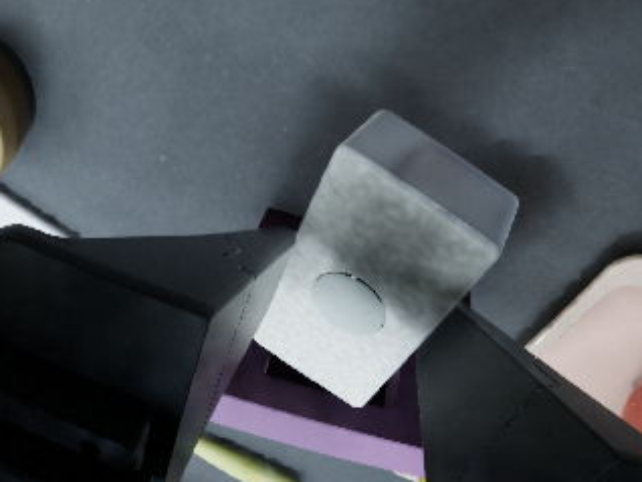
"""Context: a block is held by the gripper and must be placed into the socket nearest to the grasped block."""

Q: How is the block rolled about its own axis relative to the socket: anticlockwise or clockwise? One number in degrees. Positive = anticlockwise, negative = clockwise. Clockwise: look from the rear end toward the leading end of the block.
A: -16

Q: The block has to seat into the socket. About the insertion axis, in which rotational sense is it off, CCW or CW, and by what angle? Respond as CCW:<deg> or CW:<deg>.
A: CW:16

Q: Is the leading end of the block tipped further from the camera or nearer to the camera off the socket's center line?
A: Further

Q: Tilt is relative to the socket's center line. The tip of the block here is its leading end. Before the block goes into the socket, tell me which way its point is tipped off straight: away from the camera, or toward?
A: Away

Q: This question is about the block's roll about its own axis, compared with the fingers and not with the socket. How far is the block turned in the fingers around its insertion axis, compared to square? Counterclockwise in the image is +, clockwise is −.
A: -16°

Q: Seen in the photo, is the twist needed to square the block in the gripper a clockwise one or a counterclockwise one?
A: It's a counterclockwise twist.

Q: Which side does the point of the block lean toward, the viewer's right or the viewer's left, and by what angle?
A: The viewer's left, 8°

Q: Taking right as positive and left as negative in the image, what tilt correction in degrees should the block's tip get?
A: 8°

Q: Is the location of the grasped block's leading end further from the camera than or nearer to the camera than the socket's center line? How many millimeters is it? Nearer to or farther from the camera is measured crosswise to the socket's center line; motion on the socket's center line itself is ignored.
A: Nearer, 8.5 mm
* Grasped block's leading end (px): (320, 350)
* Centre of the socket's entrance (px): (337, 359)
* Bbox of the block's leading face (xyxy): [250, 293, 386, 410]
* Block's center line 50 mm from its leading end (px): (394, 238)
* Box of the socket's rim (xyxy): [263, 310, 402, 411]
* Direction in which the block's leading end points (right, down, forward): [-0.39, 0.55, 0.74]
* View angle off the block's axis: 35°
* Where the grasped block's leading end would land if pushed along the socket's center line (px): (312, 373)
